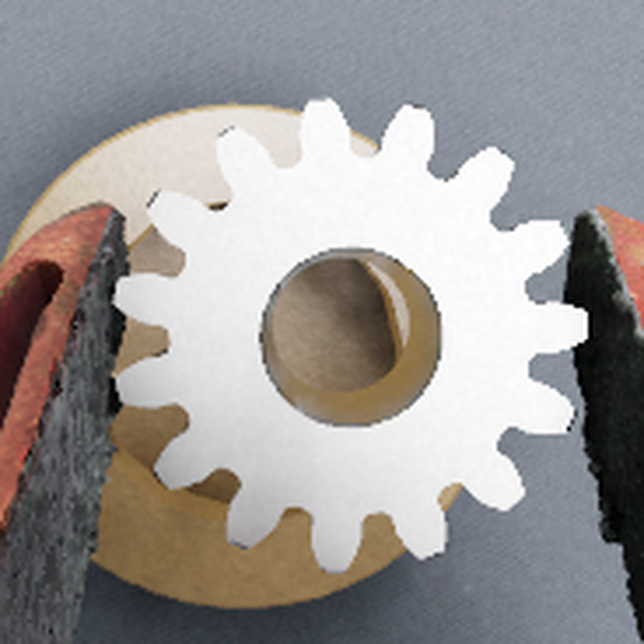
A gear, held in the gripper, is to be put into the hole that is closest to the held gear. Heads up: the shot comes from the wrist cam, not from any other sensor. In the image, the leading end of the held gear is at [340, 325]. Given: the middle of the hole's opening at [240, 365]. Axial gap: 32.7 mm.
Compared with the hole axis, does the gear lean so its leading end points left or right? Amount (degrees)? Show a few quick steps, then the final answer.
Leading end at [340, 325]
20 mm back along its center line: [349, 334]
If it were straight, that would be at [359, 346]
The difference has a component of 10.4 px left
At about 10.96 px/mm, that's 10.4 / 10.96 = 0.9 mm
Its back end leans asin(0.9 / 20) = 3° that way, so its leading end points right
So: right, 3°
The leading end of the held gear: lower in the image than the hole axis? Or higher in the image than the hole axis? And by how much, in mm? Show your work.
Leading end at [340, 325], hole at [240, 365]
Gap along the axis ≈ 32.7 mm
Pushed straight in, it lands at [320, 302]
Its miss has a component of 63.2 px up in the image
Scale that way ≈ 6.85 px/mm
Offset = 63.2 / 6.85 = 9.2 mm
So: higher, 9.2 mm
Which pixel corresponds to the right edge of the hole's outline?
[406, 364]
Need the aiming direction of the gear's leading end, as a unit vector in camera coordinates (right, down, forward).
[-0.03, 0.20, 0.98]
